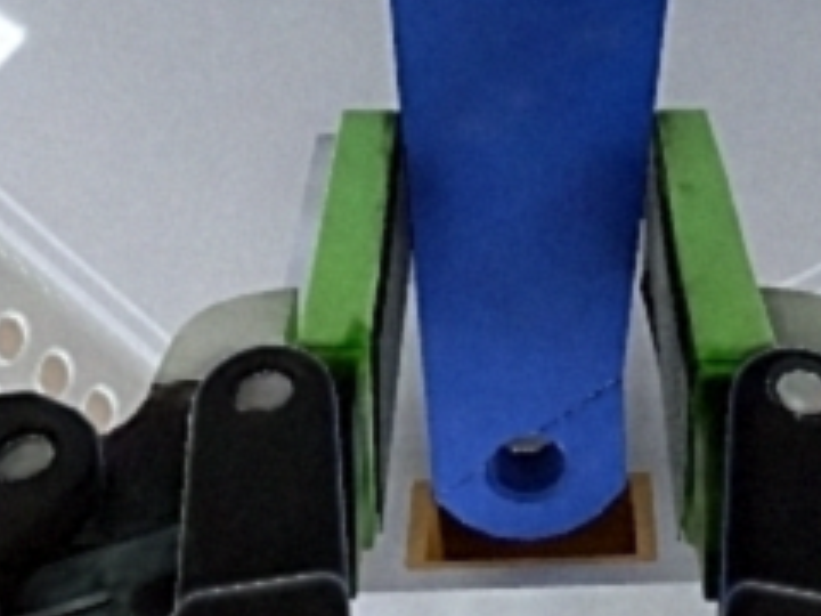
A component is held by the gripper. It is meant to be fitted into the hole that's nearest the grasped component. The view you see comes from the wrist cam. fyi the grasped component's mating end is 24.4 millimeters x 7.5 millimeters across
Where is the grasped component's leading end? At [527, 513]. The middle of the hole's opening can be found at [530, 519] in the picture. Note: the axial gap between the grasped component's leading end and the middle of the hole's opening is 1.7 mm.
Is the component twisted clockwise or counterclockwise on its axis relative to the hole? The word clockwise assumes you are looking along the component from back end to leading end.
counterclockwise

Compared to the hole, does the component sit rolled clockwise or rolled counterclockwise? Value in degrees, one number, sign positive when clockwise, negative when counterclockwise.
-4

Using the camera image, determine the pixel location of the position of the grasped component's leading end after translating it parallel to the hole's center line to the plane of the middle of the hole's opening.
[528, 522]

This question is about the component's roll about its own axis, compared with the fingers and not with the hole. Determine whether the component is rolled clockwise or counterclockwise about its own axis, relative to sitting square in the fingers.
counterclockwise

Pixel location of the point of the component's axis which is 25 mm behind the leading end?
[527, 363]

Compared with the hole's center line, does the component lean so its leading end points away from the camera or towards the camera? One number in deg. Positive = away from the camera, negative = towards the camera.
-3

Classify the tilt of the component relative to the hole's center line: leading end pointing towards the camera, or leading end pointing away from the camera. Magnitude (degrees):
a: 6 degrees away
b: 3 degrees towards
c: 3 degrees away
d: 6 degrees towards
b

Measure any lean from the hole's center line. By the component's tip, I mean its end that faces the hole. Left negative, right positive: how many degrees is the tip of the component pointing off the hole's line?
-5°

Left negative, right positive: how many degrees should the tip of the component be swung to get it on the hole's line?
5°
